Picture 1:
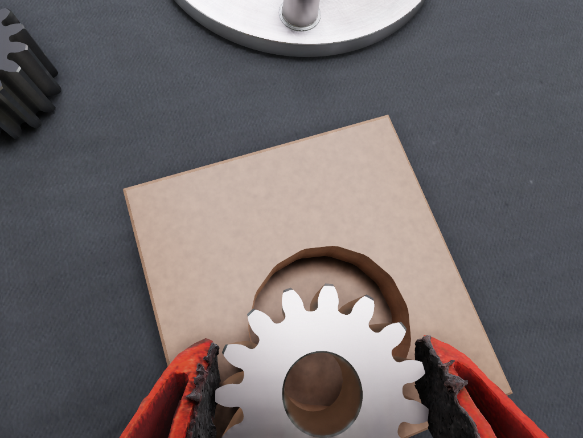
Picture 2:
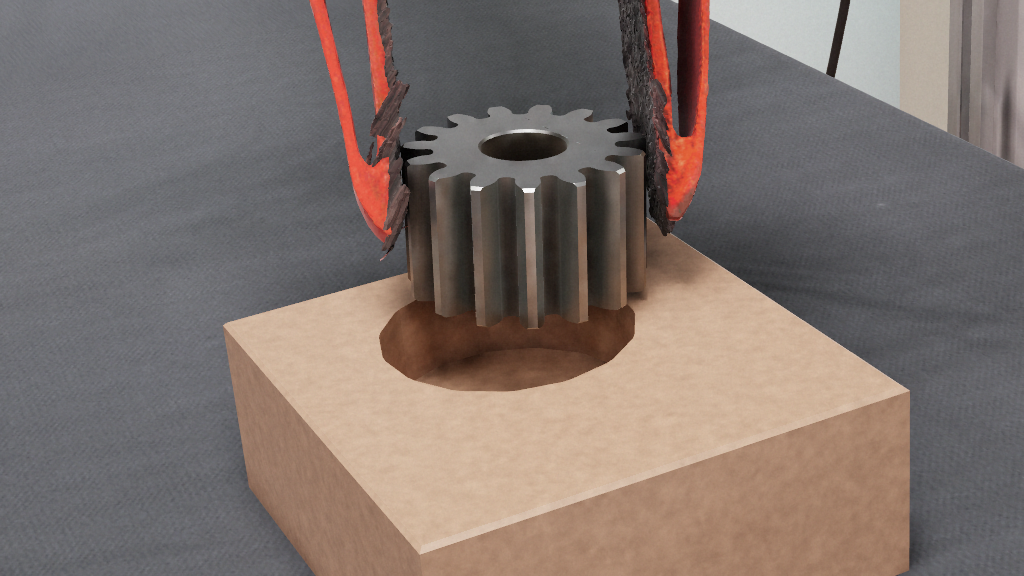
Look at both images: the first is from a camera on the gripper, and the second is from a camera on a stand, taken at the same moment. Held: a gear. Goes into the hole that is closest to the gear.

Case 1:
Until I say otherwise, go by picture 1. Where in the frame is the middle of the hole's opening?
(330, 326)

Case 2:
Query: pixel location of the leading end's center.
(312, 378)

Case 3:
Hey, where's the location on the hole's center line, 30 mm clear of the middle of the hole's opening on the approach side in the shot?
(356, 321)

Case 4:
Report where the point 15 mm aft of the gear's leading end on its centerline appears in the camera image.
(317, 386)

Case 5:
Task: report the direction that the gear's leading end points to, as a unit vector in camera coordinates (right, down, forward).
[-0.02, 0.26, 0.96]

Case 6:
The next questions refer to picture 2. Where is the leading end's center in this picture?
(527, 278)

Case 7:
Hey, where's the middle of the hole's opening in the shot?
(507, 329)

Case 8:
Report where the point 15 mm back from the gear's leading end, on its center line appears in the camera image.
(525, 200)

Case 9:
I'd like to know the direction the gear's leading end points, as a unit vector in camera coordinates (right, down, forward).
[0.03, 0.91, 0.41]

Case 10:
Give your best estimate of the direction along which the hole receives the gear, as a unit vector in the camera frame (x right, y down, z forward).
[0.08, 0.90, 0.43]

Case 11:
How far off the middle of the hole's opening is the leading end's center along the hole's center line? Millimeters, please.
2.9 mm

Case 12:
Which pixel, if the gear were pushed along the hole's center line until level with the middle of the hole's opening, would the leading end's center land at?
(529, 293)

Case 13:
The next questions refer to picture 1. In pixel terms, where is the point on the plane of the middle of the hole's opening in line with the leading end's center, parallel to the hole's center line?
(311, 377)

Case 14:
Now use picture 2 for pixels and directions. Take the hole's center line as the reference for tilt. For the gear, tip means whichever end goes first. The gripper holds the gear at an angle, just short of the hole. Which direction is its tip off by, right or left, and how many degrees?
Left, 3 degrees

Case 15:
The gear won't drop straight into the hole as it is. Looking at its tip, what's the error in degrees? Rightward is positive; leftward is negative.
-3°

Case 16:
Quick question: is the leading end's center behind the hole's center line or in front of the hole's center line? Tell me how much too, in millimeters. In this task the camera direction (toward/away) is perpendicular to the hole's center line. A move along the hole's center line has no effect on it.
13.4 mm behind

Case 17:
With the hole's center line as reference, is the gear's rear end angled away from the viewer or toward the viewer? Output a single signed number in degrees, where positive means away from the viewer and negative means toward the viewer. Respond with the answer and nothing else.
1

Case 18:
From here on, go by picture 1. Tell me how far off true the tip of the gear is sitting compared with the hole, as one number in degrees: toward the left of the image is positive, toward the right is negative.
-3°

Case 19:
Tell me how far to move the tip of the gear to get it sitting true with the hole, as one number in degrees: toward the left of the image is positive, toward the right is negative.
3°
